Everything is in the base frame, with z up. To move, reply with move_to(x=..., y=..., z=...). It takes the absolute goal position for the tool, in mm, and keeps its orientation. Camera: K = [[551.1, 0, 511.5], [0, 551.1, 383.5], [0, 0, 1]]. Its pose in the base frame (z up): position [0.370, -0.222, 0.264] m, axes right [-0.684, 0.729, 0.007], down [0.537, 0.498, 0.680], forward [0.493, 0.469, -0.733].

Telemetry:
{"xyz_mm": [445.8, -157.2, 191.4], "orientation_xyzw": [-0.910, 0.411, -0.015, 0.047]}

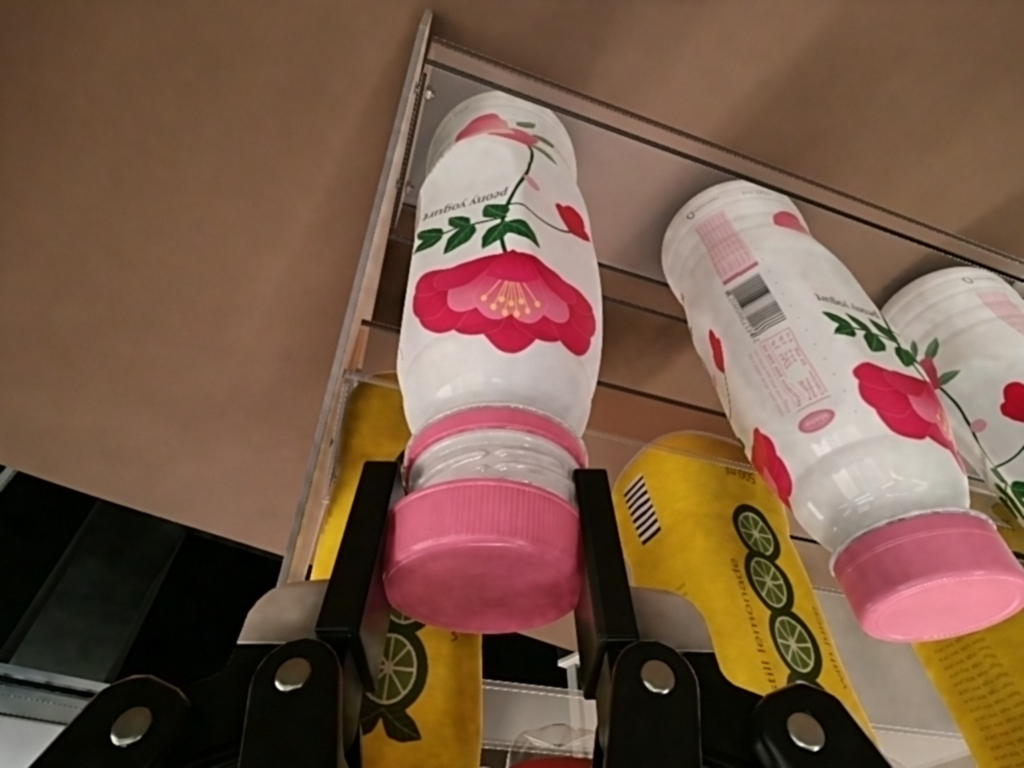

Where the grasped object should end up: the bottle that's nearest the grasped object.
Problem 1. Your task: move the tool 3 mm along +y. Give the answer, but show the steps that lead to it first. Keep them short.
Now at [445.8, -157.2, 191.4]
Move by [0.0, 3.0, 0.0]
x: 445.8 + 0.0 = 445.8
y: -157.2 + 3.0 = -154.2
z: 191.4 + 0.0 = 191.4
Final answer: move_to(x=445.8, y=-154.2, z=191.4)
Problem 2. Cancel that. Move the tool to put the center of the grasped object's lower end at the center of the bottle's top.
move_to(x=445.0, y=-155.4, z=189.0)
